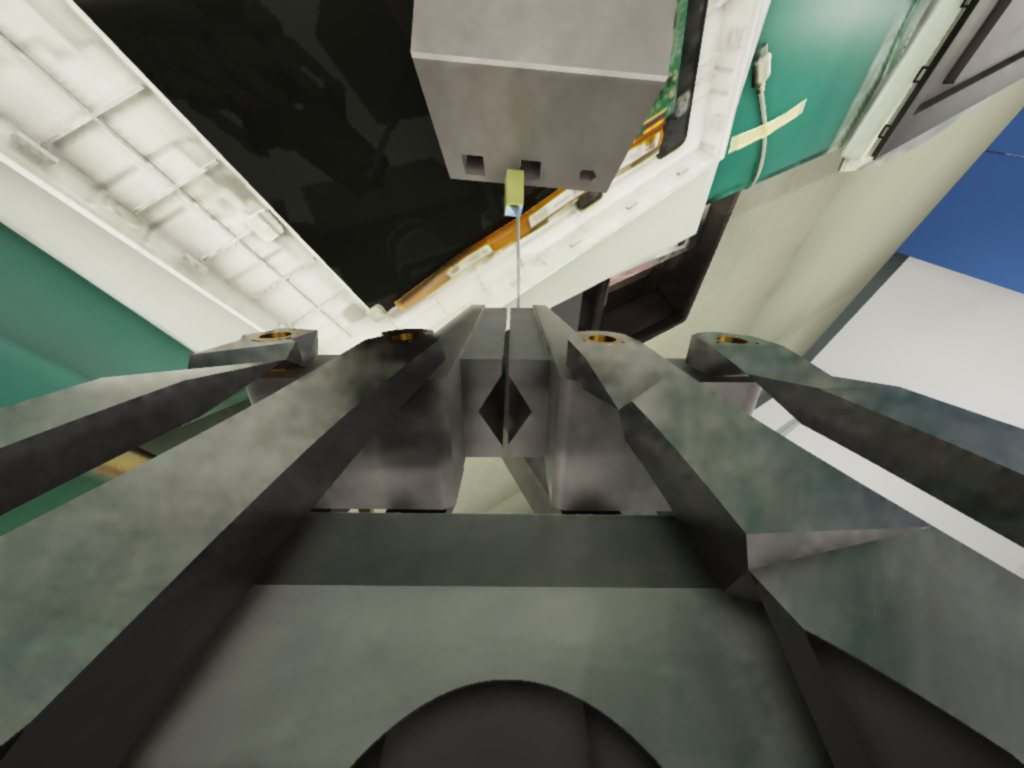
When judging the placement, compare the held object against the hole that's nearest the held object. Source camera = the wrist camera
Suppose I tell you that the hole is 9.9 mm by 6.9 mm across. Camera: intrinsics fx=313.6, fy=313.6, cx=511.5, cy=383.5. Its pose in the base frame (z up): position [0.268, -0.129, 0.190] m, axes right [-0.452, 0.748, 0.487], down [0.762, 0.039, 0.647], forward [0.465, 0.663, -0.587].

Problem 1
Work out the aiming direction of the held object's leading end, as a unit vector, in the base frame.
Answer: [-0.79, -0.07, -0.61]
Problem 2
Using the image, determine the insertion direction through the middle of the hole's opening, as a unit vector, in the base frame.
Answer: [-0.82, 0.00, -0.58]
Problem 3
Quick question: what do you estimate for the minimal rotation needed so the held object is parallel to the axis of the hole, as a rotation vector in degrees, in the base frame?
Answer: [2, 2, -3]
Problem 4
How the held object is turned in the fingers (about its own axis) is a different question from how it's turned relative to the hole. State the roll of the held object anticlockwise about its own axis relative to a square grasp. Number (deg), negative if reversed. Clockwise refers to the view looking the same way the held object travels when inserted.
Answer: -6
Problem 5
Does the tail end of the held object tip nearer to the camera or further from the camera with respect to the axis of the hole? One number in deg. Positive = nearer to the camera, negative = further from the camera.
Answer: -1
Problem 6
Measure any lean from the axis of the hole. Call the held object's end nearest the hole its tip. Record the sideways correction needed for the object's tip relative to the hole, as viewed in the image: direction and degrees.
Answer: Right, 4°
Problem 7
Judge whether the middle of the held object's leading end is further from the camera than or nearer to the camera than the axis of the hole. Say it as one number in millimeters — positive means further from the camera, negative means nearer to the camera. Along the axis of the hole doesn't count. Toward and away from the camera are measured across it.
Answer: 0.0
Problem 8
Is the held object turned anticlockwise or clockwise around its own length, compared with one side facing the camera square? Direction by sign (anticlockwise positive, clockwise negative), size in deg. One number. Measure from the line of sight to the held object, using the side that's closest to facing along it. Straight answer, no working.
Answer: -6
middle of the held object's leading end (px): (514, 176)
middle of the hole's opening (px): (530, 170)
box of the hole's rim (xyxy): [519, 159, 541, 180]
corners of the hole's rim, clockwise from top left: (520, 159), (541, 161), (539, 180), (519, 179)
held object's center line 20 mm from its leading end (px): (513, 237)
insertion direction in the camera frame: [0.09, -1.00, -0.04]
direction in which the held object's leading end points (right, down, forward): [0.01, -1.00, -0.05]
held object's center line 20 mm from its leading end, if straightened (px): (508, 237)
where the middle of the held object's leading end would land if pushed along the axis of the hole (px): (514, 169)
